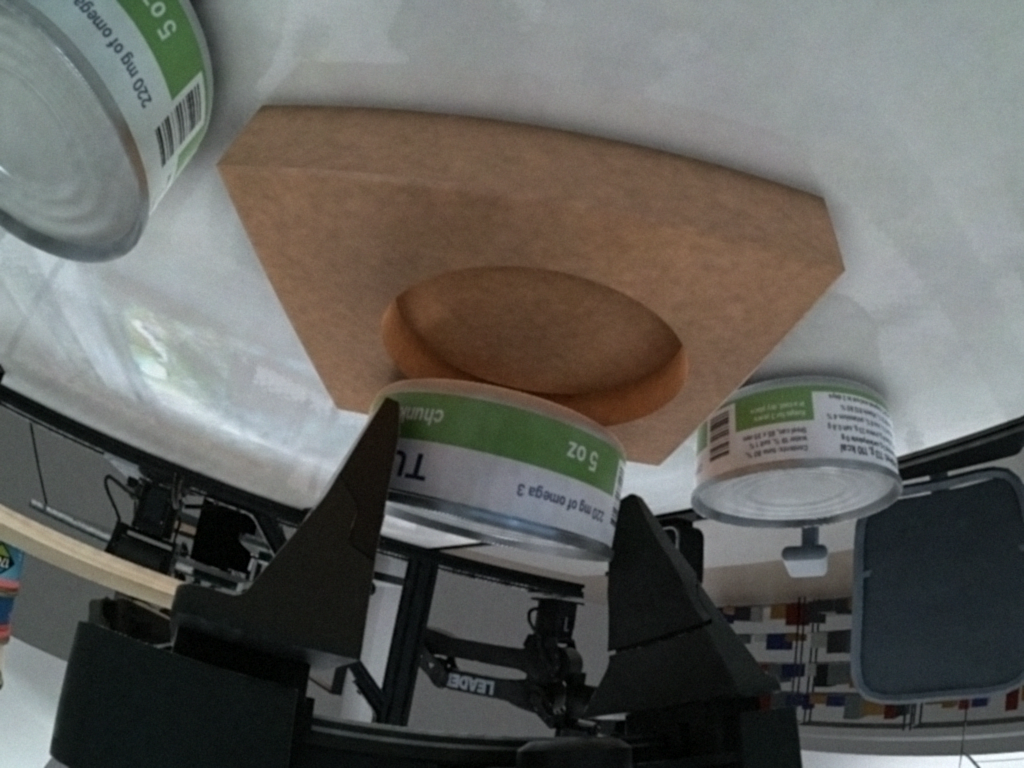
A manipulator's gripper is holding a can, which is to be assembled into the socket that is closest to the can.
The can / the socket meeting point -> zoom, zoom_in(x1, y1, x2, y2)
zoom_in(260, 140, 770, 650)
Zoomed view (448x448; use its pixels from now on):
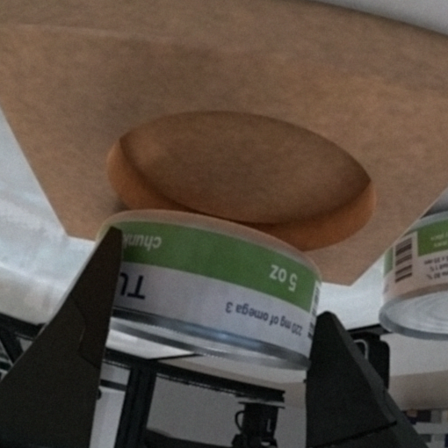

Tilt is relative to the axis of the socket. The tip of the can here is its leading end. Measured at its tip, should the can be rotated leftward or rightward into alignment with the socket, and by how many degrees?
Leftward, 3°

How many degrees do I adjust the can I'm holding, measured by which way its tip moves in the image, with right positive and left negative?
-3°

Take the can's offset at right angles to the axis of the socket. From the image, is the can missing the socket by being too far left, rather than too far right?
Yes

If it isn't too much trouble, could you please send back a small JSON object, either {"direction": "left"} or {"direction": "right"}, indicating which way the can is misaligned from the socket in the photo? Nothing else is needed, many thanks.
{"direction": "left"}

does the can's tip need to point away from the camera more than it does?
yes

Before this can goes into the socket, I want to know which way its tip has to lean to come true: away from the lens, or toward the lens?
Away from the lens

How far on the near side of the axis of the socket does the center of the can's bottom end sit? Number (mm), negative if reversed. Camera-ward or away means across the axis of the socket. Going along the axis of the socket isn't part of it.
-31.3

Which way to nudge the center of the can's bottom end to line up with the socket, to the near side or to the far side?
Near side

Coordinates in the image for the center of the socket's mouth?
x=238, y=199

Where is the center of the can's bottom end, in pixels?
x=211, y=252

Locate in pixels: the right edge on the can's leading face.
x=316, y=276

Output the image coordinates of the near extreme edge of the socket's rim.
x=256, y=114

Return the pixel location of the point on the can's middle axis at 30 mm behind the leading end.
x=192, y=332

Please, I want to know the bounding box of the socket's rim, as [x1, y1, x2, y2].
[106, 110, 375, 253]

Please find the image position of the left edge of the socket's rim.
x=108, y=176

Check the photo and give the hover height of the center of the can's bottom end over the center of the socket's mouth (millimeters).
6.8 mm

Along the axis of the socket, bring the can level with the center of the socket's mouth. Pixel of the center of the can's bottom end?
x=214, y=236

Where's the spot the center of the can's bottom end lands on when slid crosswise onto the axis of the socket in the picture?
x=235, y=218

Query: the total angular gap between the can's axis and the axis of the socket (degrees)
7°
